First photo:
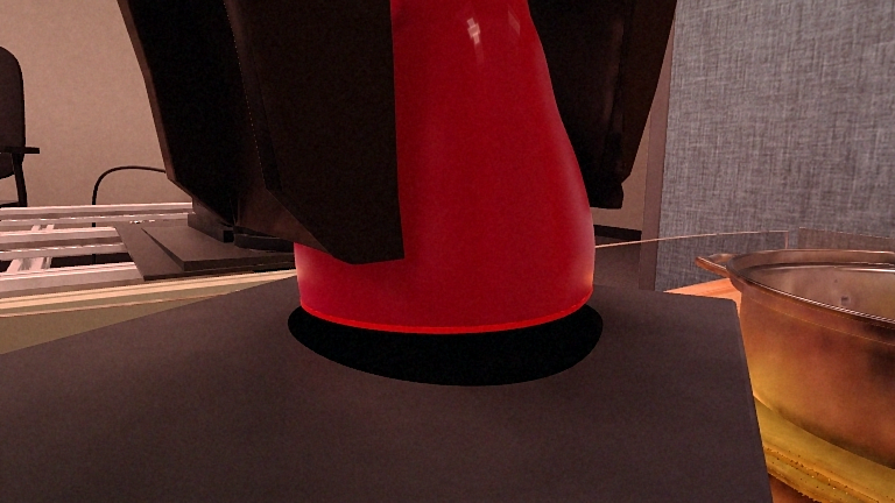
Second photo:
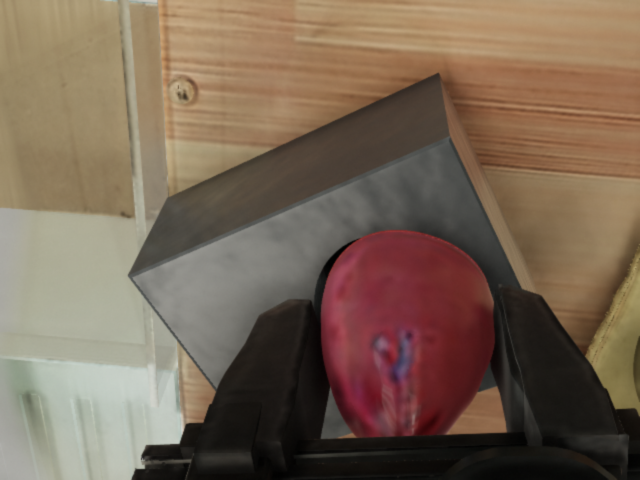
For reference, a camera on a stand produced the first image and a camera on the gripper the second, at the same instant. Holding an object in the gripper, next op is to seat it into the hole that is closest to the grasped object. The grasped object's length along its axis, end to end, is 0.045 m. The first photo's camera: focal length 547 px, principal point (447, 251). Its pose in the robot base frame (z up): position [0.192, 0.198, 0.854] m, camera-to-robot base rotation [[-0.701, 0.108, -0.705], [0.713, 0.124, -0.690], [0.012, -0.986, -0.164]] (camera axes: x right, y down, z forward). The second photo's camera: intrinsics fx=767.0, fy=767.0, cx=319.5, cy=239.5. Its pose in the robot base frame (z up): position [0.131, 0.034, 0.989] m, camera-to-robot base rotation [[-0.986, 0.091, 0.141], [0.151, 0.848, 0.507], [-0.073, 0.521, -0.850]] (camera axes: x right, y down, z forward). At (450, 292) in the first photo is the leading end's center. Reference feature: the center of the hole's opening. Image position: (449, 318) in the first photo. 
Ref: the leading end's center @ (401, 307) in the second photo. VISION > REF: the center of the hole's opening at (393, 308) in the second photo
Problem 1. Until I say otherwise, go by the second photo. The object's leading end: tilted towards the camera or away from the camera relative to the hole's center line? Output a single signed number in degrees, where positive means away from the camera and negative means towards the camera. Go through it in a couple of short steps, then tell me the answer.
Leading end at (401, 307)
30 mm back along its center line: (402, 383)
If it were straight, that would be at (404, 391)
The difference has a component of 8.0 px towards the camera
At about 3.55 px/mm, that's 8.0 / 3.55 = 2.3 mm
Its back end leans asin(2.3 / 30) = 4° that way, so its leading end points away from the camera
Final answer: 4
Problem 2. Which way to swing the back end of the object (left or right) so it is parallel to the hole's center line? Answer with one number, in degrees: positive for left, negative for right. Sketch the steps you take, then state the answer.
Leading end at (401, 307)
30 mm back along its center line: (402, 383)
If it were straight, that would be at (404, 391)
The difference has a component of 1.3 px left
At about 4.74 px/mm, that's 1.3 / 4.74 = 0.3 mm
Its back end leans asin(0.3 / 30) = 1° that way, so its leading end points right
Final answer: -1
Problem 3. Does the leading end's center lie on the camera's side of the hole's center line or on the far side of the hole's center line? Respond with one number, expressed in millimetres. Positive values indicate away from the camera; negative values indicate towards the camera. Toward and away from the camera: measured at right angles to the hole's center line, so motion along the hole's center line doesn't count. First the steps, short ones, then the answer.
The second photo: leading end at (401, 307), hole at (393, 308)
The first photo: leading end at (450, 292), hole at (449, 318)
Let g be the gap along the axis, d the offset away from the second photo's camera, and s the offset to the right in the second photo
s ≈ 2.1 mm
In the second photo it looks -0.2 mm out along the axis: 0.6 g + 0.8 d - 0.01 s = -0.2
In the first photo it looks 3.5 mm out along the axis: 0.96 g - 0.21 d + 0.19 s = 3.5
Solving: g = 2.7 mm, d = -2.3 mm
Final answer: -2.3
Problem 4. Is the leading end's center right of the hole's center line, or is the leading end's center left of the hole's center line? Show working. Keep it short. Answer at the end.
Leading end at (401, 307), hole at (393, 308)
Gap along the axis ≈ 2.7 mm
Pushed straight in, it lands at (401, 301)
Its miss has a component of 8.3 px right
Scale that way ≈ 4.02 px/mm
Offset = 8.3 / 4.02 = 2.1 mm
Final answer: right
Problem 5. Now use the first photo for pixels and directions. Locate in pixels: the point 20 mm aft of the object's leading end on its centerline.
(443, 145)
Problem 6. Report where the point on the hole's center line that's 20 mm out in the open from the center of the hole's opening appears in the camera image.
(451, 166)
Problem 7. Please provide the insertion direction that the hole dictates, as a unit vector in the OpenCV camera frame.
[-0.01, 0.99, 0.16]
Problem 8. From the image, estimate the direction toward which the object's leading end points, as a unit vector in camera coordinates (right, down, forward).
[0.04, 0.99, 0.11]
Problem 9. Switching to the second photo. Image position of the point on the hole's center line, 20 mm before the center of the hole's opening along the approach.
(394, 361)
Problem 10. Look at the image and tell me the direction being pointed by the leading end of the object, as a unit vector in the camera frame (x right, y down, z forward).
[0.09, -0.46, 0.89]
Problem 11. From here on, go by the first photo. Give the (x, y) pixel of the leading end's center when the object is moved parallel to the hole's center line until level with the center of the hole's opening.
(450, 312)
